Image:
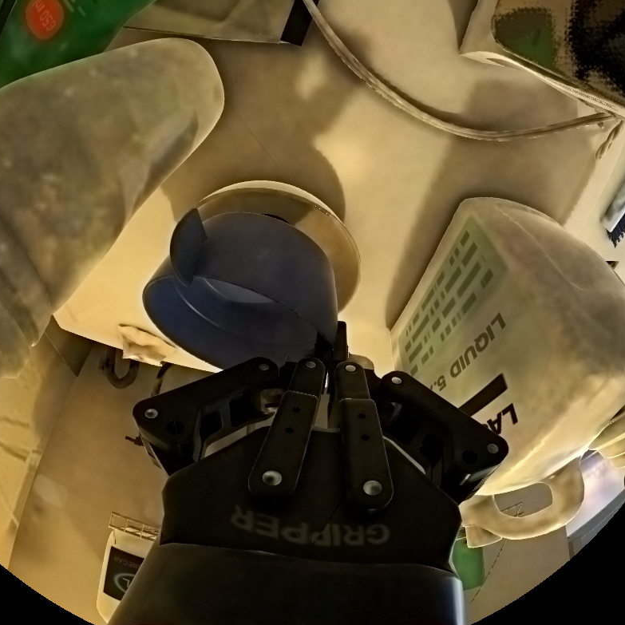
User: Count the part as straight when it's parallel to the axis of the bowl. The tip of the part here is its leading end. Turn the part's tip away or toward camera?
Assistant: away
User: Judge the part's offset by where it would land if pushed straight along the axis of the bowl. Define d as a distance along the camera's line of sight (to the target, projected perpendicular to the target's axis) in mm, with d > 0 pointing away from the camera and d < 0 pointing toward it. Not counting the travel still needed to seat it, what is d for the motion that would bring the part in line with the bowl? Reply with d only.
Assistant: 21
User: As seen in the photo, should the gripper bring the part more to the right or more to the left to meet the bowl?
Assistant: It should bring it more to the right.
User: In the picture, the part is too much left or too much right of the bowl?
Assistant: Too much left
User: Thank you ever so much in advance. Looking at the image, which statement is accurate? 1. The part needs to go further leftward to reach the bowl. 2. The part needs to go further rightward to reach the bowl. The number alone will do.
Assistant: 2
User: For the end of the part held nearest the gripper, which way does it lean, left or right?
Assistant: left
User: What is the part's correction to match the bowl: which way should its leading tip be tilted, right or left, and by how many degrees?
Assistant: Left, 9 degrees
